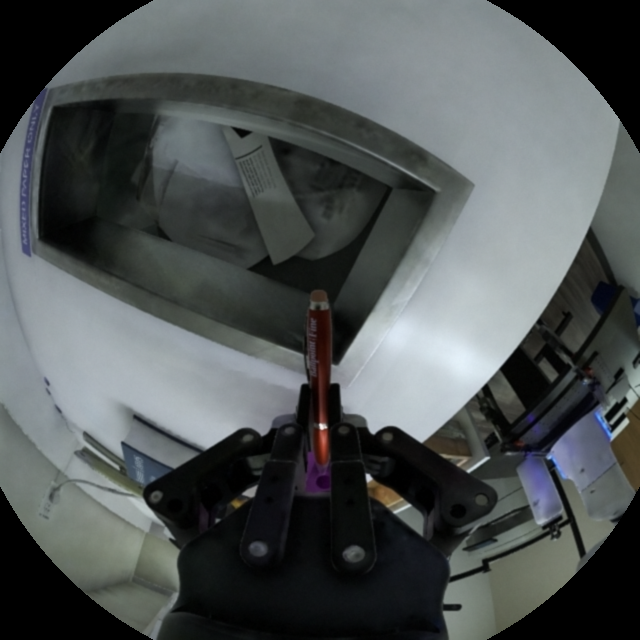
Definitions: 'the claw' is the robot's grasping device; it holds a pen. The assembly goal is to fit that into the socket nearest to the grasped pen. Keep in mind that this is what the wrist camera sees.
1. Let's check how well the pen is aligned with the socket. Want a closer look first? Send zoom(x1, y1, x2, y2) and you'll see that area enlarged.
zoom(270, 410, 370, 510)
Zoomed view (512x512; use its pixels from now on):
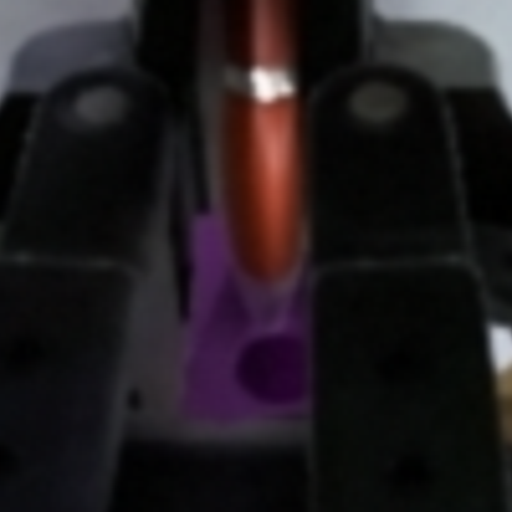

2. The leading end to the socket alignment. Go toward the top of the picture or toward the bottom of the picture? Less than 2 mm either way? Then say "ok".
down

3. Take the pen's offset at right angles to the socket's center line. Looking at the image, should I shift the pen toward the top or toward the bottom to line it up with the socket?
Shift it toward the bottom of the image.

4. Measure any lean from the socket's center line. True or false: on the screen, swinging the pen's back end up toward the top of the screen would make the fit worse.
True

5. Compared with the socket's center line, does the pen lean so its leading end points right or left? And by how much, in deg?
1° right

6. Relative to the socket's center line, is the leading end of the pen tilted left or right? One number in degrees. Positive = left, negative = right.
-1

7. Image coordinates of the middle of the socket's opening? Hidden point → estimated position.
(280, 359)

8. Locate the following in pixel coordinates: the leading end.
(268, 317)

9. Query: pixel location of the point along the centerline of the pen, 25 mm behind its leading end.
(267, 211)

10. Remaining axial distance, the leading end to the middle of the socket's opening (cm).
Hard to tell when looking along the axis: about 0.00 to 0.60 cm. A look from the side would help.

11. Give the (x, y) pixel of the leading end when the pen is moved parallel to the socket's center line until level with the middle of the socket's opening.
(267, 320)
